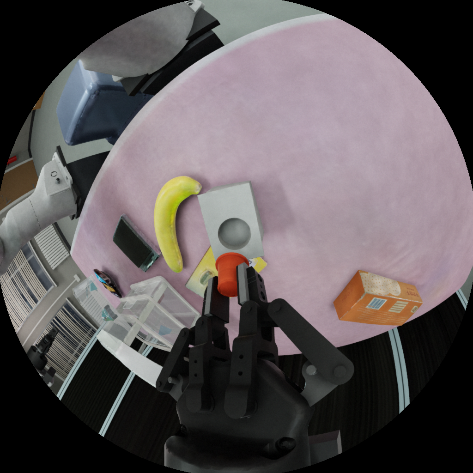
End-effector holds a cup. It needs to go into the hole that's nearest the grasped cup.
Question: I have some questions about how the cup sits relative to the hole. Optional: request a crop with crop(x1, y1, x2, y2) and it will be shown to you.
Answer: crop(180, 210, 290, 320)
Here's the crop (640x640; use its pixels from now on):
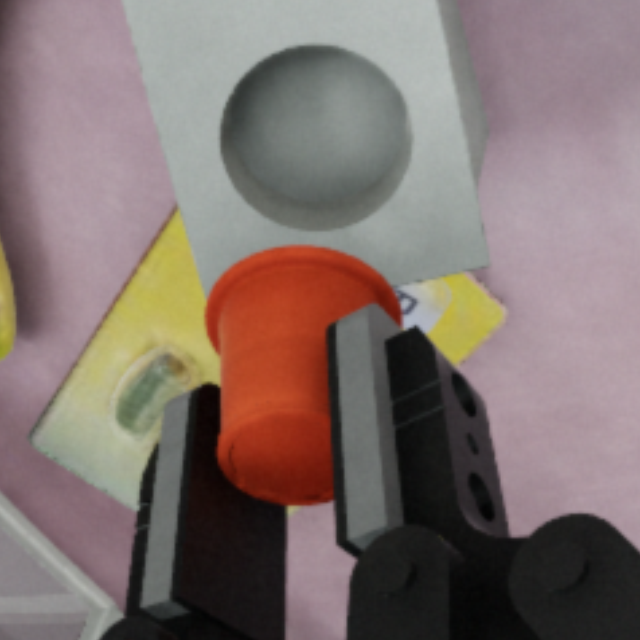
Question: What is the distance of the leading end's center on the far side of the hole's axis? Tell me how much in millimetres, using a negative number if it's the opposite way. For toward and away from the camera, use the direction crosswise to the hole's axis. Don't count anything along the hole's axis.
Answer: +21.8
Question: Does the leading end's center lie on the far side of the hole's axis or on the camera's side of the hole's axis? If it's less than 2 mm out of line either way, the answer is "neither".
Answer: Far side
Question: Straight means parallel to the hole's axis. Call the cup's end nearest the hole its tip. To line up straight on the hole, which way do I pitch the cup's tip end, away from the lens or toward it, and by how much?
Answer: Away from the lens, 18.1°
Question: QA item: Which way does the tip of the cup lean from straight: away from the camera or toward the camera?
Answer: The tip leans 18.1° toward the camera.
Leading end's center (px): (303, 318)
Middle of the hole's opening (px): (315, 140)
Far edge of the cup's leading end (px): (298, 385)
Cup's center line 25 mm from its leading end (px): (296, 441)
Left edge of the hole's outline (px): (219, 132)
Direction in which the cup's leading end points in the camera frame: [0.02, -0.56, 0.83]
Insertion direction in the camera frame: [0.01, -0.27, 0.96]
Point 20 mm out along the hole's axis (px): (313, 172)
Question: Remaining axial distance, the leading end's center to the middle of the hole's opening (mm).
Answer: Can't tell exactly when looking along the axis: roughly 23 to 41 mm. A look from the side would settle it.
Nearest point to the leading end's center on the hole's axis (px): (312, 187)
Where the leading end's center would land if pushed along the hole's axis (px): (308, 254)
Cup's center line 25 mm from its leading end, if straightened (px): (298, 398)
